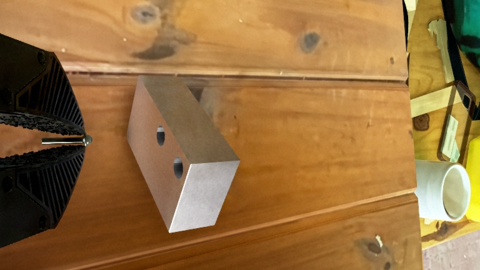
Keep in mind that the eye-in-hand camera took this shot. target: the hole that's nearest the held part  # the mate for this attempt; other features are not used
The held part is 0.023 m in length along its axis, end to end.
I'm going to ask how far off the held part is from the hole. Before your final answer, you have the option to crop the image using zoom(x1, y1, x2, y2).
zoom(0, 10, 190, 200)
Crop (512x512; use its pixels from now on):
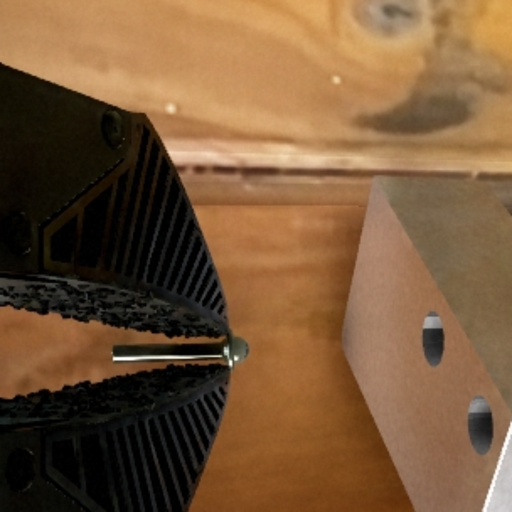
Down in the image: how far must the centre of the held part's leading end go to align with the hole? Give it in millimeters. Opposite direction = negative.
-0.8
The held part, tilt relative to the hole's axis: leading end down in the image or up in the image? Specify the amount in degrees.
0 degrees
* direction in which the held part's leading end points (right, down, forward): [0.93, -0.03, 0.37]
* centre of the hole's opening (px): [433, 339]
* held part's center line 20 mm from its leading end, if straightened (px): [130, 353]
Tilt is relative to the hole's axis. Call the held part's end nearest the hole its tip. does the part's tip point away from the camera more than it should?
no
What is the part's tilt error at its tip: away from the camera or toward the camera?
The tip is off by 12° toward the camera.
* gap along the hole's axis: 33.1 mm
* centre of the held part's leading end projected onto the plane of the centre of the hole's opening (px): [418, 343]
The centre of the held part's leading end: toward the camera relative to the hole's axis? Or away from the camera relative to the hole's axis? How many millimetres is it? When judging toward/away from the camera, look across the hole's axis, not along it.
away, 7.4 mm
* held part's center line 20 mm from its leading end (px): [129, 353]
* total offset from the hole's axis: 7.5 mm
